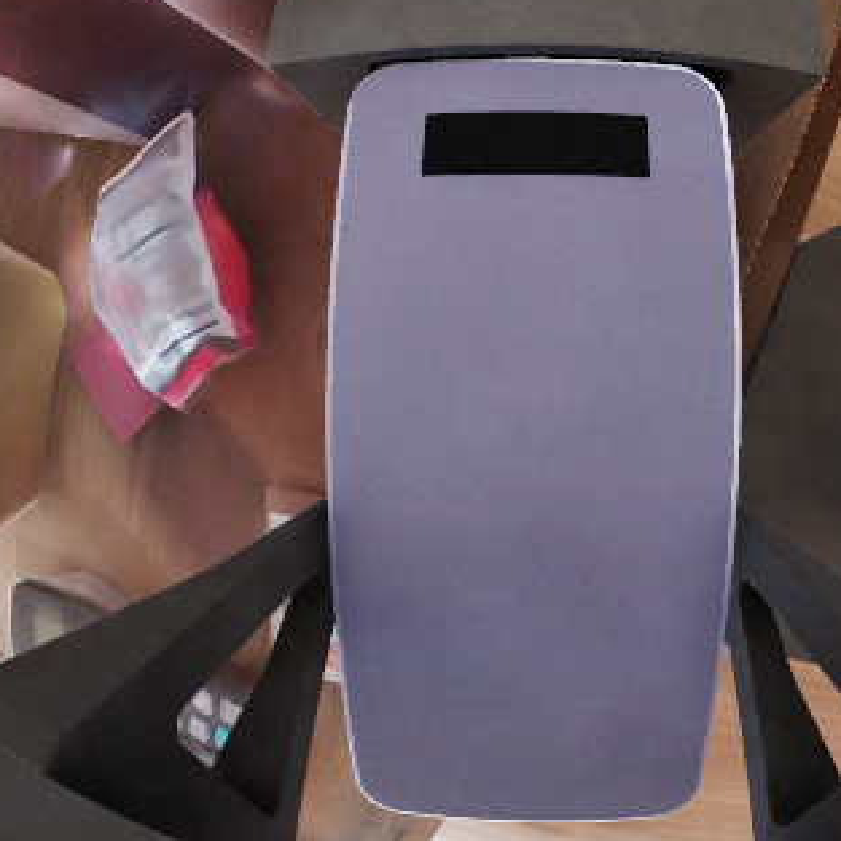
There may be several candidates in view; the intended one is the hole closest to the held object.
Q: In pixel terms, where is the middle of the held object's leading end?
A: [536, 68]
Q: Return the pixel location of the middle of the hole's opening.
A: [551, 68]
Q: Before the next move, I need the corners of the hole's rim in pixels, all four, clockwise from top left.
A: [363, 62], [739, 69], [721, 93], [380, 86]
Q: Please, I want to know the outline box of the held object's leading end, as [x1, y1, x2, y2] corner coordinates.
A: [374, 62, 699, 88]
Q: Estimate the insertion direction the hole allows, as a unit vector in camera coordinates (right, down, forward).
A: [0.02, -1.00, -0.07]
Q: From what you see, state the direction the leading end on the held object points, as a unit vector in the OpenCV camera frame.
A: [0.01, -1.00, 0.03]
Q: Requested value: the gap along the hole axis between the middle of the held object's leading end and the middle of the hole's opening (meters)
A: 0.002 m
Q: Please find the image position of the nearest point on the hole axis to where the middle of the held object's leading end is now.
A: [551, 75]
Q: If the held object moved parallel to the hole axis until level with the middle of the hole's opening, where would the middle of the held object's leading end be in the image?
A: [537, 61]
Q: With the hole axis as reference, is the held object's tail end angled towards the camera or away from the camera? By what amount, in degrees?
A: towards, 5.7°
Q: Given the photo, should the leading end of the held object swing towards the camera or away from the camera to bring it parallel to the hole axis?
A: towards
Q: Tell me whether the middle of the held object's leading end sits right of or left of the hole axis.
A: left
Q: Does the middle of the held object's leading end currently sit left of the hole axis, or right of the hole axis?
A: left
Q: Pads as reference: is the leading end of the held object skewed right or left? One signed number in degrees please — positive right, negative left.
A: 0.1
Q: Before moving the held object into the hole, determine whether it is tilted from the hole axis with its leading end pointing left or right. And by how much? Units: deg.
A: left, 0.5°
